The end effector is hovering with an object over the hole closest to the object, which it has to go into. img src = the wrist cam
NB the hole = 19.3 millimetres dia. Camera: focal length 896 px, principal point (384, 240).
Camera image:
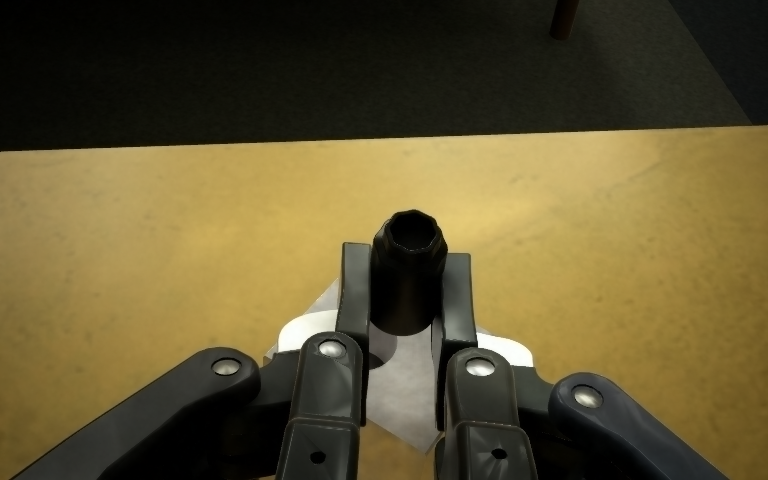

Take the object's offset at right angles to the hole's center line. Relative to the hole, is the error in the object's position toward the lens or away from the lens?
Toward the lens
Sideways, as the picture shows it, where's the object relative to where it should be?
Too far right
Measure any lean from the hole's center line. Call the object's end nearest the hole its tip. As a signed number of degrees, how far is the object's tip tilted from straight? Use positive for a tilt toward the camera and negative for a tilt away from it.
-7.9°
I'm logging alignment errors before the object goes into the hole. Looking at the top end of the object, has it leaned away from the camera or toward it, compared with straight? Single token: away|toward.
toward
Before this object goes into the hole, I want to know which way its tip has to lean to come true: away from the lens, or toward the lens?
Toward the lens
